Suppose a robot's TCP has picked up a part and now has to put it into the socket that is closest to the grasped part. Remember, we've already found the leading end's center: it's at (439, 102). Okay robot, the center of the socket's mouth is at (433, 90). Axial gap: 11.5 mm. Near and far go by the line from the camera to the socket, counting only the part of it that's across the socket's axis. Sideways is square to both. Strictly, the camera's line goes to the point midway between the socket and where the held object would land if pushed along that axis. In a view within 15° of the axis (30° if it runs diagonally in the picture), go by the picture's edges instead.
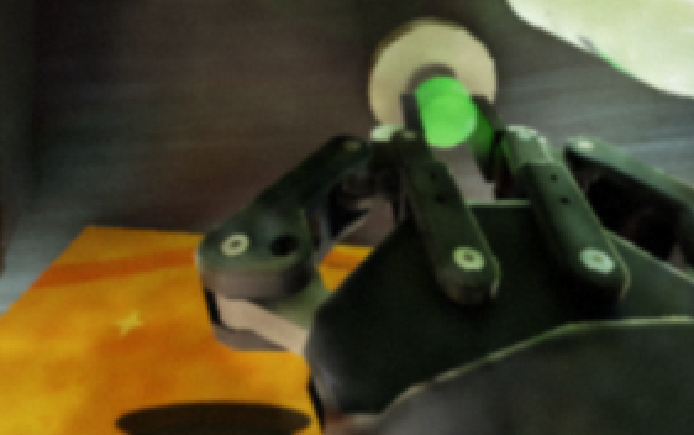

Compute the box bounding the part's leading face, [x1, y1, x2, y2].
[411, 75, 467, 127]

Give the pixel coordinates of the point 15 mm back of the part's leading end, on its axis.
(445, 117)

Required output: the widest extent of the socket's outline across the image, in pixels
57 px

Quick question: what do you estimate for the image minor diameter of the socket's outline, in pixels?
52 px

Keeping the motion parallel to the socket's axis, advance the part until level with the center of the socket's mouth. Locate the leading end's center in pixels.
(434, 92)

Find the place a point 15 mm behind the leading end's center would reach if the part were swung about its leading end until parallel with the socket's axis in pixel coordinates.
(446, 116)

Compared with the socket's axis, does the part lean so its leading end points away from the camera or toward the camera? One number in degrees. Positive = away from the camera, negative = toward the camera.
-2

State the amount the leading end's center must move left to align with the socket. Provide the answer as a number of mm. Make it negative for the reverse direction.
0
